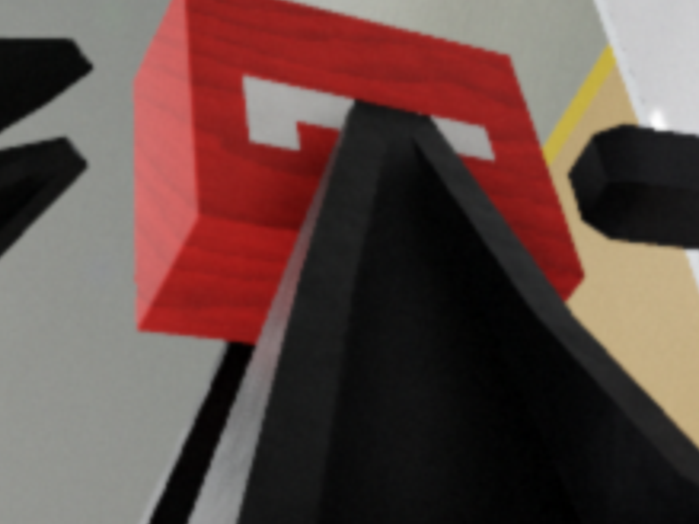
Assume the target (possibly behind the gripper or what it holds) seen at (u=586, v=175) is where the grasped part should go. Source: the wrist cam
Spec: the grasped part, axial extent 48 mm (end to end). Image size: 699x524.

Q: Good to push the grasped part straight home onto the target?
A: Not yet. Swing the grasped part's rear end 3° down in the image and 4° away from the camera, pivoting on its leading end. Twist it 7° clockwise, as seen from its rear end. Shift the grasped part 5 mm up in the image and 2 mm away from the camera. Then guide it straight on.
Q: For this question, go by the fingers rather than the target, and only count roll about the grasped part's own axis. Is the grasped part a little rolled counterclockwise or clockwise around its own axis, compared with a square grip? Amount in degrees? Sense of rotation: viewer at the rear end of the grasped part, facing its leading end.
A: Counterclockwise, 5°
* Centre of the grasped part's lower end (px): (511, 204)
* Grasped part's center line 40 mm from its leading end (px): (226, 151)
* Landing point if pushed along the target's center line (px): (589, 213)
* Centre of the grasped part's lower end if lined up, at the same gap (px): (510, 164)
